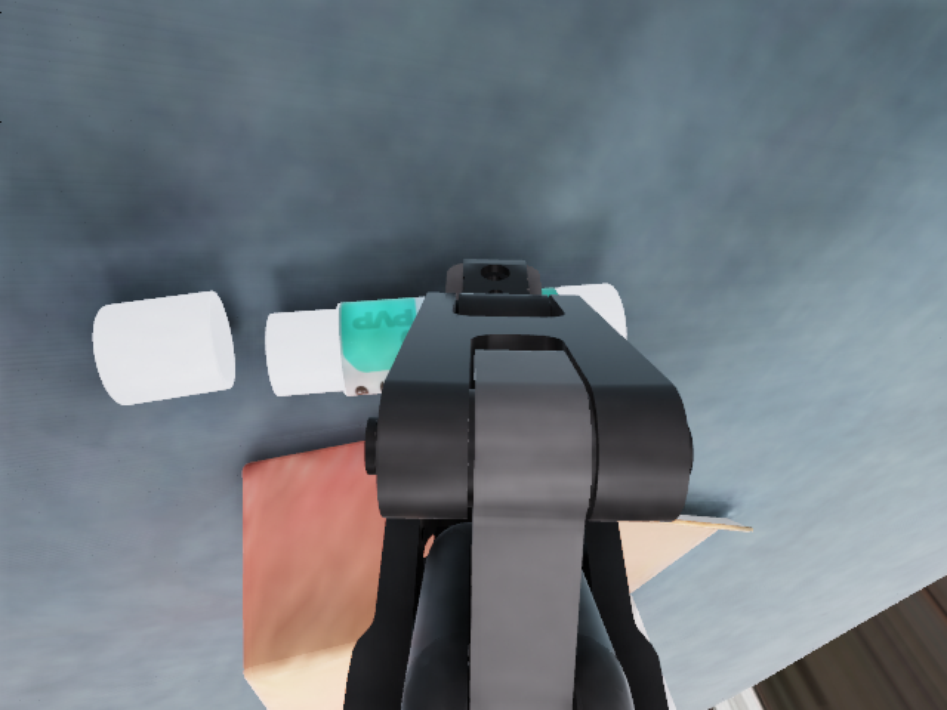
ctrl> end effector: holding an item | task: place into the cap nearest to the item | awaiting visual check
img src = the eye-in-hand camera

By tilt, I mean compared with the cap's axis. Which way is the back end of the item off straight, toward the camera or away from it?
Toward the camera, by 4.1°.
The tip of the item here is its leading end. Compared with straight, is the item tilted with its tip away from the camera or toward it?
It's tilted with its tip away from the camera.
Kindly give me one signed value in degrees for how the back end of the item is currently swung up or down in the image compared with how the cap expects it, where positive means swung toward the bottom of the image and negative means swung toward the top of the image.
+4.3°
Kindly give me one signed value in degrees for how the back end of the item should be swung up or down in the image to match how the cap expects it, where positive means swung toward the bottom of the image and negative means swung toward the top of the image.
-4.3°
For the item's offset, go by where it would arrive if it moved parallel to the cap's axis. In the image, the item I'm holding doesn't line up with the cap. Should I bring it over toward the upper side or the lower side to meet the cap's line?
upper
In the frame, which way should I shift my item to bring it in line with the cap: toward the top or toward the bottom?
top
